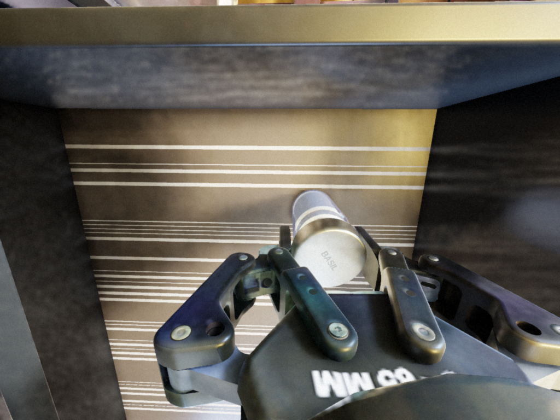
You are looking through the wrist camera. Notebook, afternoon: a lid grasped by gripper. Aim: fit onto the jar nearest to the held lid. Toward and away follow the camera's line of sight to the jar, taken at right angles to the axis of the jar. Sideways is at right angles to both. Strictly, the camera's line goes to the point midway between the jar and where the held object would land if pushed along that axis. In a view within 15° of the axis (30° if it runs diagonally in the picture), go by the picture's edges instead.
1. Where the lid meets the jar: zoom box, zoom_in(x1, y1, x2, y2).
zoom_in(250, 180, 380, 310)
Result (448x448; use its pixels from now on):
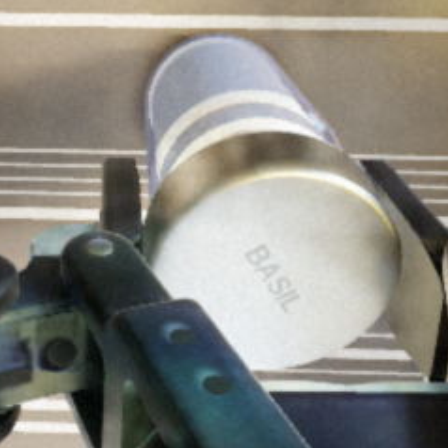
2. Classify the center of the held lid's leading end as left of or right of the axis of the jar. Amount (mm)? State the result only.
Left, 0.9 mm
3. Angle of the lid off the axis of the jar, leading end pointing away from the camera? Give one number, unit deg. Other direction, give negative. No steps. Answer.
-13
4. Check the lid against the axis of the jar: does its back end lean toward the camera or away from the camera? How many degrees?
Away, 13°
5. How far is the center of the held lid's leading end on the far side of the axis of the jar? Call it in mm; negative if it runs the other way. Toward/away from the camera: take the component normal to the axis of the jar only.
-1.1
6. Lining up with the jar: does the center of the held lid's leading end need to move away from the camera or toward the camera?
Away
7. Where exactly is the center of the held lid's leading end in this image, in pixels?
(260, 231)
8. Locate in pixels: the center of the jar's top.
(248, 189)
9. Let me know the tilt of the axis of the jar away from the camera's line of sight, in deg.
22°
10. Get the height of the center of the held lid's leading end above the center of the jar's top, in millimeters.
24.2 mm
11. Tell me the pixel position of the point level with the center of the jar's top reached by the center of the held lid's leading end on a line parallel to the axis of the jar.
(243, 186)
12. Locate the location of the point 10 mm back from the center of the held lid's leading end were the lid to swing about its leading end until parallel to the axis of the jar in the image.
(268, 255)
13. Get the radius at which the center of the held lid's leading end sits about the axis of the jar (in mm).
1.4 mm
